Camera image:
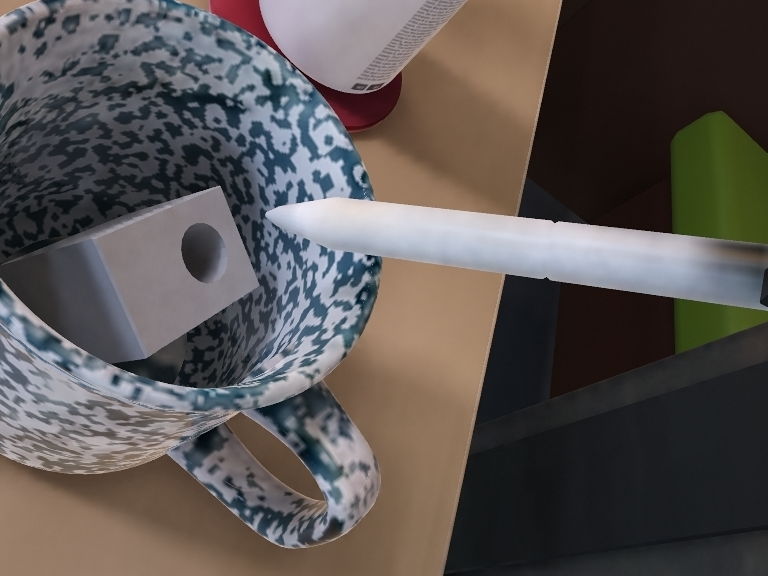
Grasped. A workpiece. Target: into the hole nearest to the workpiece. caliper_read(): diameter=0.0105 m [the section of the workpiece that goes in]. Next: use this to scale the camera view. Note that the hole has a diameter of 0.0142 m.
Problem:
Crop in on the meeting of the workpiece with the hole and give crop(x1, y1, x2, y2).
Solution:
crop(70, 0, 480, 410)
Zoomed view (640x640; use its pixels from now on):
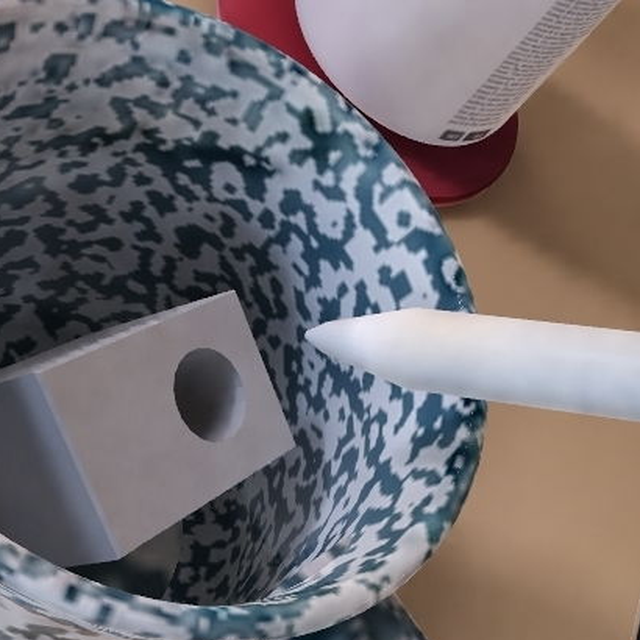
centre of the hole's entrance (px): x=211, y=395
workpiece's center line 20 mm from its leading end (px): x=441, y=352
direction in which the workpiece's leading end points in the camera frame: [-0.91, -0.14, 0.38]
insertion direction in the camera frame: [-0.83, 0.14, 0.53]
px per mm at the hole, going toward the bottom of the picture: 6.8
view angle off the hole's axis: 45°
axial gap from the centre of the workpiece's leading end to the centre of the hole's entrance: 24 mm
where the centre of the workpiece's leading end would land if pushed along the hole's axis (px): x=182, y=368

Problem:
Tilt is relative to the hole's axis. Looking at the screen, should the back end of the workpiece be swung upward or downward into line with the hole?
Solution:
upward

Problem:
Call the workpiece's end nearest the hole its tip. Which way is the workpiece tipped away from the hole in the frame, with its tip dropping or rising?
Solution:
rising

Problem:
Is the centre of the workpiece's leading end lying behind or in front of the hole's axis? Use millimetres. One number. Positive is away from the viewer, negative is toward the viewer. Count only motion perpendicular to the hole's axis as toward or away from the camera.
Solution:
-4

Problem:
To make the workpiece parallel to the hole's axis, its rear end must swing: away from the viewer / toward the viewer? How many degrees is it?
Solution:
6° toward
